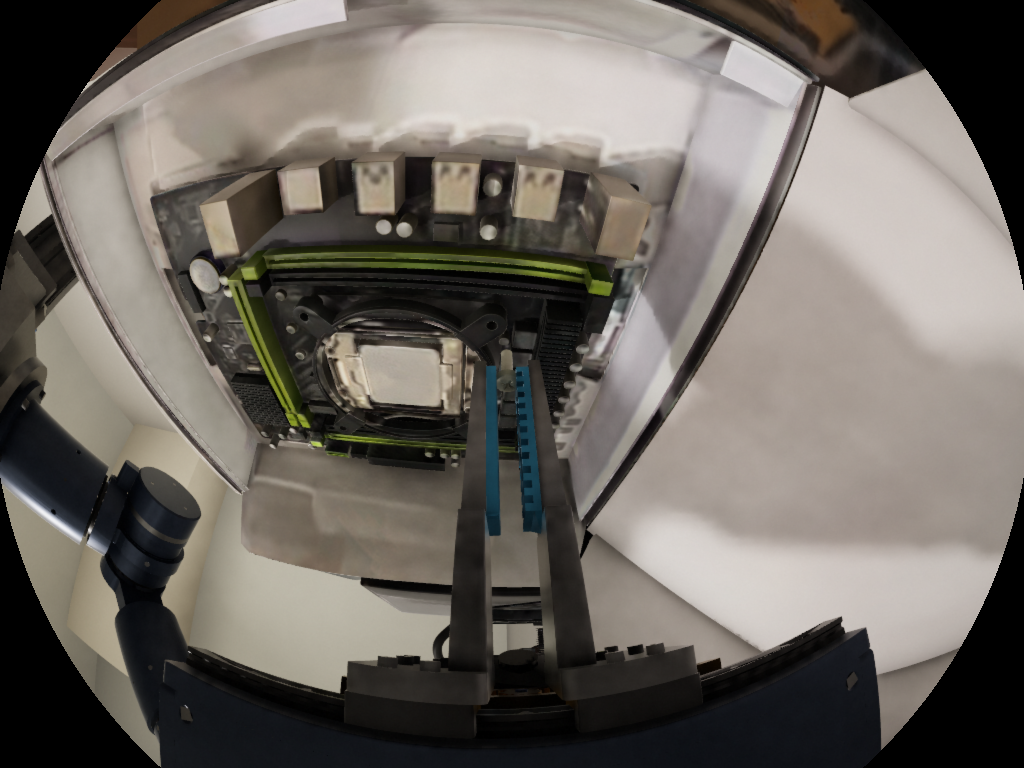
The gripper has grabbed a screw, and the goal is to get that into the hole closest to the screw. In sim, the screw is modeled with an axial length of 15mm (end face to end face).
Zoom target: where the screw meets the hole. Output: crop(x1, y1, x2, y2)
crop(450, 290, 560, 400)
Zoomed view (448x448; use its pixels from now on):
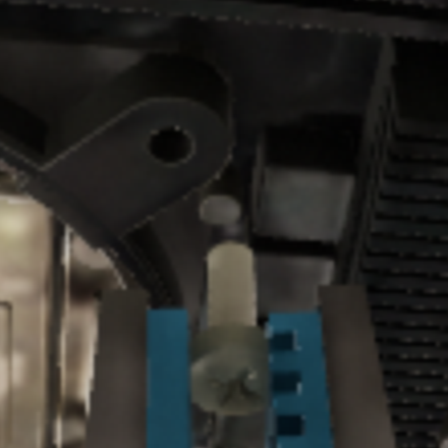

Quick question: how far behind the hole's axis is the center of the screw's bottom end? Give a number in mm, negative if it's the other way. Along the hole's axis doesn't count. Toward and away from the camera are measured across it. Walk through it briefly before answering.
Leading end at [230, 256], hole at [170, 146]
Gap along the axis ≈ 17.8 mm
Pushed straight in, it lands at [227, 128]
Its miss has a component of 18.3 px toward the viewer
Scale that way ≈ 8.26 px/mm
Offset = 18.3 / 8.26 = 2.2 mm
So: -2.2
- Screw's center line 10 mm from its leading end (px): [233, 339]
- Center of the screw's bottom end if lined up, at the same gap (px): [166, 274]
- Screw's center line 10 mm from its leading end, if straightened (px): [232, 340]
